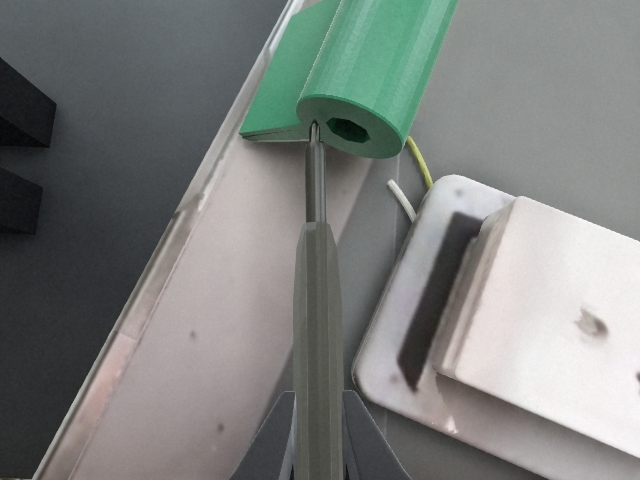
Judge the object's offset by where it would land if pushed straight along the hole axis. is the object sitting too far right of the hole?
no

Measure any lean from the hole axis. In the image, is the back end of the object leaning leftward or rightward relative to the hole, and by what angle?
Rightward, 22°

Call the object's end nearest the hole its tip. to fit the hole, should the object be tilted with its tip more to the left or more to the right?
right
